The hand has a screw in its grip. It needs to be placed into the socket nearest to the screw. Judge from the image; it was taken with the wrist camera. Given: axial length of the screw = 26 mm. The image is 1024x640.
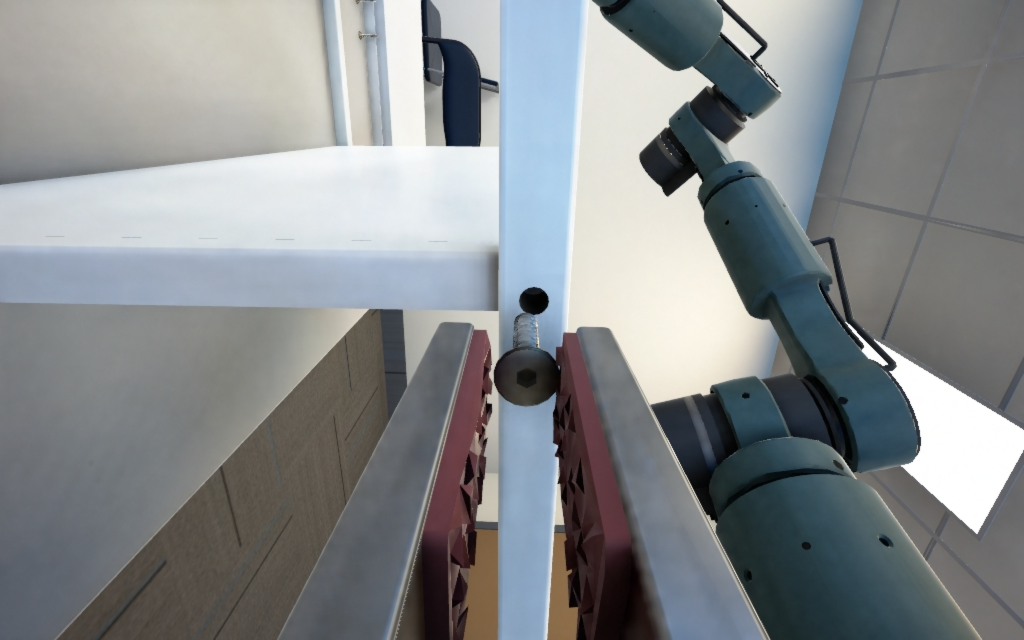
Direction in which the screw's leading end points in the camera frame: [0.02, -0.33, 0.94]
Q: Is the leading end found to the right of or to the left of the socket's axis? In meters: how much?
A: Left, 0.002 m
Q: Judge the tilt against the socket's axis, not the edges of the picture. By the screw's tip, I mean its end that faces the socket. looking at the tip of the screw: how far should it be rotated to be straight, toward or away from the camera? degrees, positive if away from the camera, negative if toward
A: -4°
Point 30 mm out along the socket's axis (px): [535, 370]
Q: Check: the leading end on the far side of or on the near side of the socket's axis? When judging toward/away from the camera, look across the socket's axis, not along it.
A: Far side
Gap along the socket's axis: 0.005 m
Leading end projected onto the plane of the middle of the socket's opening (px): [525, 313]
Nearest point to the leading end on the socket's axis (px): [534, 309]
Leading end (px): [525, 322]
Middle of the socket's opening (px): [533, 301]
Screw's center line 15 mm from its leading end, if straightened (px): [525, 356]
